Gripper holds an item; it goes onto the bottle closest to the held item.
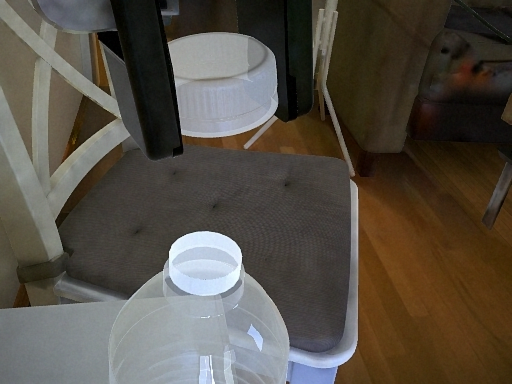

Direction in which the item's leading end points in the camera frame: [0.03, 0.77, 0.64]
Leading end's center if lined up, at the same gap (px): [216, 86]
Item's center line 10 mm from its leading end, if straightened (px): [218, 59]
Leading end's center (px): [215, 103]
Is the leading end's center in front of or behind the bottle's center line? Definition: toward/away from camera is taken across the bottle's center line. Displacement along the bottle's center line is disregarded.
In front
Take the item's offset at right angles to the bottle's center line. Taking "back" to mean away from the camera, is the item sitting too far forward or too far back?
too far forward
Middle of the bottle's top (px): [205, 253]
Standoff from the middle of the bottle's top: 5.32 cm
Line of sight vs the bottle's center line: 49°
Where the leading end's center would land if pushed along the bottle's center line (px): [204, 278]
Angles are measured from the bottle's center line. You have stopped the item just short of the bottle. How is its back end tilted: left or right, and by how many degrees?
Left, 8°
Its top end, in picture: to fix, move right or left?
right
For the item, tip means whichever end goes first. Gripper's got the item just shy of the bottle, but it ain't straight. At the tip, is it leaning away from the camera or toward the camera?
Away
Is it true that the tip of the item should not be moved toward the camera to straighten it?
No
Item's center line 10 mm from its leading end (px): [211, 61]
